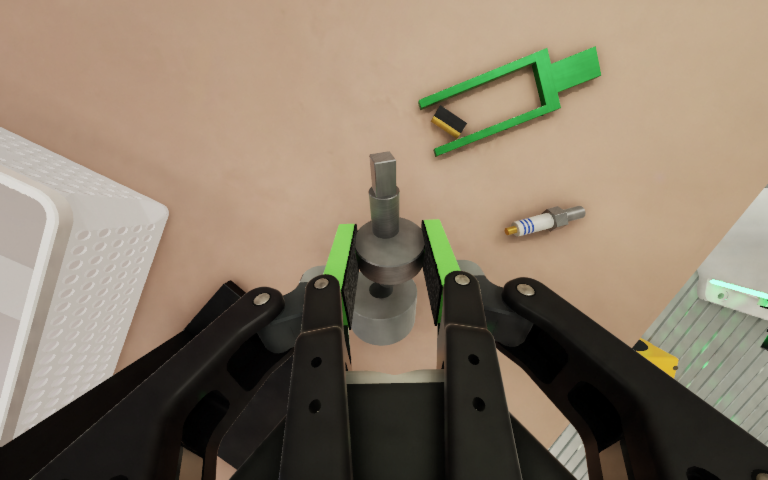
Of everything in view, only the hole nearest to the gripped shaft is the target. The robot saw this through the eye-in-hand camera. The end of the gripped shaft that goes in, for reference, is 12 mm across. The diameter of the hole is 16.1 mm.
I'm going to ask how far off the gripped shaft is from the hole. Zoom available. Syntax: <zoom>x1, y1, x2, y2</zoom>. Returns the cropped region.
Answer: <zoom>330, 210, 440, 320</zoom>
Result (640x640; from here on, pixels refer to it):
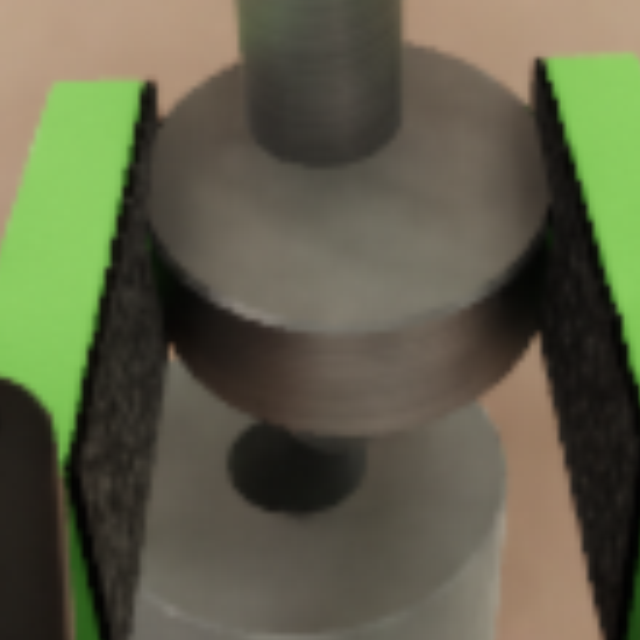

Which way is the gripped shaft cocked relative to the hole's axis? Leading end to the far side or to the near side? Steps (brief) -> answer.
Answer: If it were straight, the gripped shaft would be seen about 46° from end-on
It's seen about 36° from end-on
Its rear end leans 46 - 36 = 10° to the near side, so its leading end points to the far side
=> far side

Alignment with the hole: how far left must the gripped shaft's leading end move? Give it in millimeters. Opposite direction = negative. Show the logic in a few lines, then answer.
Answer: Leading end at (337, 410), hole at (297, 460)
Gap along the axis ≈ 7.6 mm
Pushed straight in, it lands at (338, 457)
Its miss has a component of 41.7 px right
Scale that way ≈ 8.65 px/mm
Offset = 41.7 / 8.65 = 4.8 mm
=> 4.8

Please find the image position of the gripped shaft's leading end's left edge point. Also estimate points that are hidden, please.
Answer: (284, 412)

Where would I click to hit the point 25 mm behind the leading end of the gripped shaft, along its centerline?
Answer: (331, 261)

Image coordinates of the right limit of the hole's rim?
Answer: (367, 458)

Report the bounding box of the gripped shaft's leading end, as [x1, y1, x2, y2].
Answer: [284, 367, 390, 455]

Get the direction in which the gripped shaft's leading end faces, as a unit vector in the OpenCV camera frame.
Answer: [0.04, 0.72, 0.70]

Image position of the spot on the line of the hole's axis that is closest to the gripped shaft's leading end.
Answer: (294, 413)
